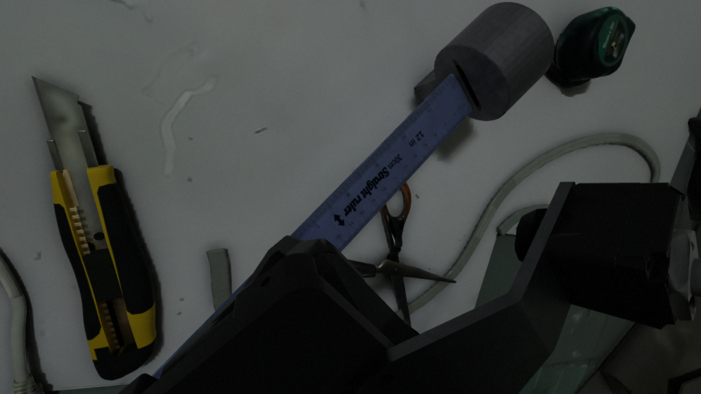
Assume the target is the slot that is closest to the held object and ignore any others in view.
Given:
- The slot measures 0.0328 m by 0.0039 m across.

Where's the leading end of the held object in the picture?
(462, 91)
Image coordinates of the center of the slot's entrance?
(468, 86)
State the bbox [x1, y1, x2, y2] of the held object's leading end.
[451, 73, 472, 108]
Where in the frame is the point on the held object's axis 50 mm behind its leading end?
(415, 141)
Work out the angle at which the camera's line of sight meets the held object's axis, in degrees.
51°
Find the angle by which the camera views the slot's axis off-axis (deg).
55°
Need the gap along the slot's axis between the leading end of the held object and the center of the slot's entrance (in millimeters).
4.3 mm
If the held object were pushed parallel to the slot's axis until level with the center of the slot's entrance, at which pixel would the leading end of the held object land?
(467, 87)
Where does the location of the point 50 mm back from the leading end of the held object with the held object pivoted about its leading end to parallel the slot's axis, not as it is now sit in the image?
(411, 141)
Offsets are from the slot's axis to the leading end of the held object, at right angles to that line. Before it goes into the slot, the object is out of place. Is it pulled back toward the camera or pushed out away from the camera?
Pushed out
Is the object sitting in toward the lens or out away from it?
out
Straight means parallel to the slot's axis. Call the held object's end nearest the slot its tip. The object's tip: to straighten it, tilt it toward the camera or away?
Toward, by 5°.
